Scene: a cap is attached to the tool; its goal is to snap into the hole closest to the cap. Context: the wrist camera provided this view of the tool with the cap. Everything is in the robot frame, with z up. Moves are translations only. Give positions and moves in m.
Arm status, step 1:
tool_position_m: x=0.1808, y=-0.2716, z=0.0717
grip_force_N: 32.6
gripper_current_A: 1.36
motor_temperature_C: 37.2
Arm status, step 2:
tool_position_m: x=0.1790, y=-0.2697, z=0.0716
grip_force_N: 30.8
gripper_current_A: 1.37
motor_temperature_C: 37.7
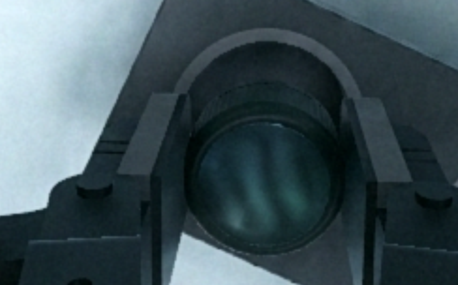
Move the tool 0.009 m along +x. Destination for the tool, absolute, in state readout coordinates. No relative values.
x=0.1880, y=-0.2697, z=0.0716
